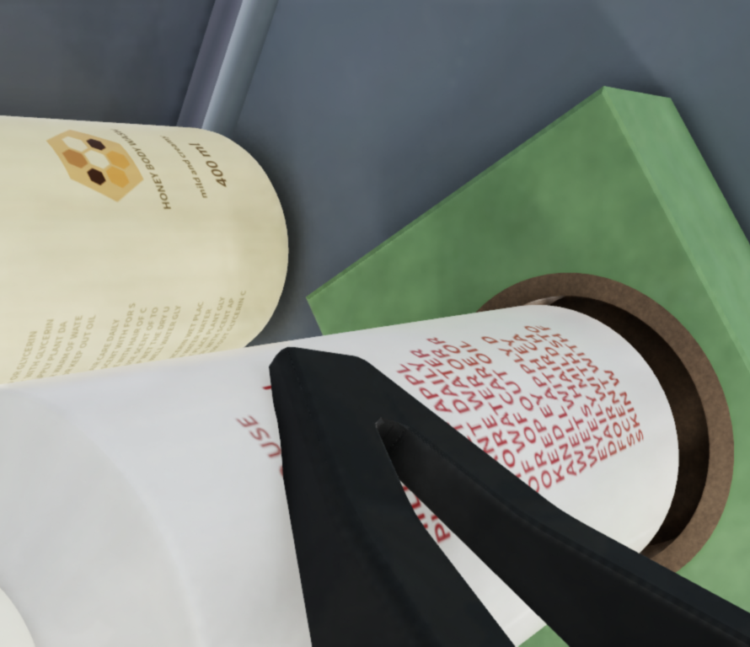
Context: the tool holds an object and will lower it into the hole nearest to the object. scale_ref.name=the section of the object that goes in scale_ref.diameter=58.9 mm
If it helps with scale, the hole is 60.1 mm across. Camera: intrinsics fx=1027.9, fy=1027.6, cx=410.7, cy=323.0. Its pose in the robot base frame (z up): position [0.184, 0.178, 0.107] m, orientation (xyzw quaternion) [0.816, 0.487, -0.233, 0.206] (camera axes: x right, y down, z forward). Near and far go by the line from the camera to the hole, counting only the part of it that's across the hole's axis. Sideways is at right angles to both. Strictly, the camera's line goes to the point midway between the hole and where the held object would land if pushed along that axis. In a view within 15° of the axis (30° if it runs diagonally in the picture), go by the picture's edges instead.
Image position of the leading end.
(545, 442)
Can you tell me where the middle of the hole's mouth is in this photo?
(572, 435)
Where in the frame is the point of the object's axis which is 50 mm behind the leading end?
(420, 494)
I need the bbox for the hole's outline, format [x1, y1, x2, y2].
[455, 295, 709, 571]
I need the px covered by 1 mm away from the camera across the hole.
4.1
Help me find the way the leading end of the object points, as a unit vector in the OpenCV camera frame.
[0.54, -0.08, 0.84]
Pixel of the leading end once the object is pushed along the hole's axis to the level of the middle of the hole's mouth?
(558, 437)
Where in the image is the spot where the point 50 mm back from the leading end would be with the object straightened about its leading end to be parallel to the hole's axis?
(408, 500)
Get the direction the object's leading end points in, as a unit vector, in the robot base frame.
[0.00, -0.06, -1.00]
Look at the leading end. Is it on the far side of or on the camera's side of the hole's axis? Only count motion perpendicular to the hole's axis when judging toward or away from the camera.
far side
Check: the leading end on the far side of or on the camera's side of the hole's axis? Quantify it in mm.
far side, 3.4 mm
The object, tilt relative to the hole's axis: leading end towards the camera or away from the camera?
away
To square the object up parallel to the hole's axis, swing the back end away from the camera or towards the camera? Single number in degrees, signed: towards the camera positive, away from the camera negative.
-3
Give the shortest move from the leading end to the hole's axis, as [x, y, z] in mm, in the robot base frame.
[0.9, 3.3, 0.0]
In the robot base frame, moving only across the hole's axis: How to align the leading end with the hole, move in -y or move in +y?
+y
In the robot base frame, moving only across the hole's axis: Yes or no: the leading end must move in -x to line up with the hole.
no
